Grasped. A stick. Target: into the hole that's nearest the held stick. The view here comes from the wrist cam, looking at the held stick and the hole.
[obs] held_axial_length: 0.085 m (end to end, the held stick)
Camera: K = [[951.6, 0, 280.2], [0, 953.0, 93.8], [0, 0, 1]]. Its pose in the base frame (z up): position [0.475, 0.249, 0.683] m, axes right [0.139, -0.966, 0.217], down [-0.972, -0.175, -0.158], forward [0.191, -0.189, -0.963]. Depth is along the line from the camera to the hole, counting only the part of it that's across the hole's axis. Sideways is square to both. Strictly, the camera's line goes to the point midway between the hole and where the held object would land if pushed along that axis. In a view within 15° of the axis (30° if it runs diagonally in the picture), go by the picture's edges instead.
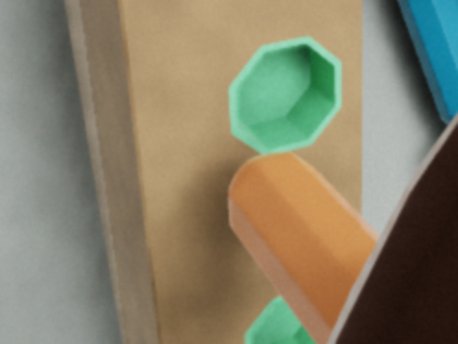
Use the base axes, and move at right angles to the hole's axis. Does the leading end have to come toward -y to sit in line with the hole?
yes
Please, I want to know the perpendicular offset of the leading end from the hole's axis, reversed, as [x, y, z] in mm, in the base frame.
[10.9, -9.6, 2.7]
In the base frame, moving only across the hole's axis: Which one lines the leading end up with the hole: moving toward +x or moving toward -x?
+x
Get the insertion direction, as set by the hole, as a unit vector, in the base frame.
[0.48, 0.31, -0.82]
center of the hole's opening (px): (286, 97)
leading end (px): (259, 181)
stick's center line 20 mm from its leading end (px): (307, 238)
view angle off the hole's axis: 35°
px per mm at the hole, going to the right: 5.0
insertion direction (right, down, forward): [-0.41, -0.39, 0.82]
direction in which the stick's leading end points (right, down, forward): [-0.42, -0.40, 0.82]
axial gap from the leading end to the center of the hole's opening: 15 mm
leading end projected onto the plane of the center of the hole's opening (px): (229, 145)
